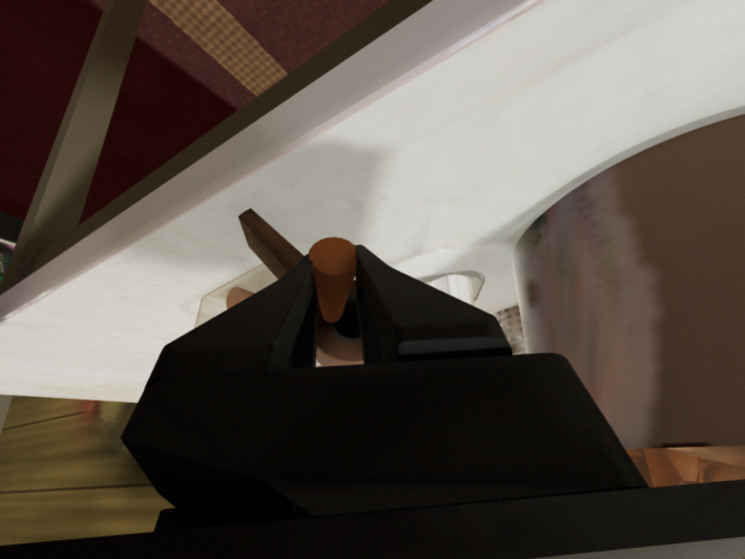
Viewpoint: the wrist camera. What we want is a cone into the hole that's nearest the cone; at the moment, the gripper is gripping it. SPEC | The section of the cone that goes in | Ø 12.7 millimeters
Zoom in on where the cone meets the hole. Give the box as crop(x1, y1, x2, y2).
crop(230, 240, 390, 400)
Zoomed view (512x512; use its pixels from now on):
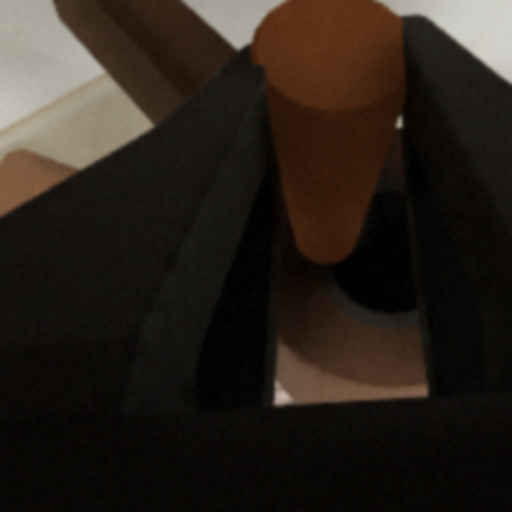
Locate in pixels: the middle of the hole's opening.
(391, 250)
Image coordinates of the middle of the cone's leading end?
(325, 242)
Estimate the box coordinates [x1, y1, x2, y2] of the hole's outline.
[327, 191, 455, 313]
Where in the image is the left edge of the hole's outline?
(327, 242)
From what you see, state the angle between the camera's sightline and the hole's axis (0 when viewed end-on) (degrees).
19.8
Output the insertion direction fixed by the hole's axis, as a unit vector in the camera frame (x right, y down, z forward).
[-0.12, 0.43, 0.90]
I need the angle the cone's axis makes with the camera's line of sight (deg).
30.0
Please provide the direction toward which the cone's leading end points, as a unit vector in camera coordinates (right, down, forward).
[-0.11, 0.58, 0.81]
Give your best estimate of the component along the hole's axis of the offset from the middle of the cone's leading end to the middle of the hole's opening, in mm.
1
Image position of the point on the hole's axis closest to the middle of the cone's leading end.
(392, 247)
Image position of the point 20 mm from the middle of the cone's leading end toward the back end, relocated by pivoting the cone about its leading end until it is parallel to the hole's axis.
(329, 184)
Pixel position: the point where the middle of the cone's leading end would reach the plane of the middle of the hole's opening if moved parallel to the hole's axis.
(325, 246)
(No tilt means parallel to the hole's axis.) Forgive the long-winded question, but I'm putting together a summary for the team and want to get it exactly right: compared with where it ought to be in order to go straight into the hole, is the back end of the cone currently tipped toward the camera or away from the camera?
Away
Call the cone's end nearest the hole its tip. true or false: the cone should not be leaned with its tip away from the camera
false
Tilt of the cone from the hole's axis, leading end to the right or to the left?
right
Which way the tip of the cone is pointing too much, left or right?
It points too much to the right.
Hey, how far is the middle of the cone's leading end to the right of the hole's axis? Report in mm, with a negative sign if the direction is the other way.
-9
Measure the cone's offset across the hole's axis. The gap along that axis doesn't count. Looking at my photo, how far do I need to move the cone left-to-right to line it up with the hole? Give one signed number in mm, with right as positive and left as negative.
+9 mm
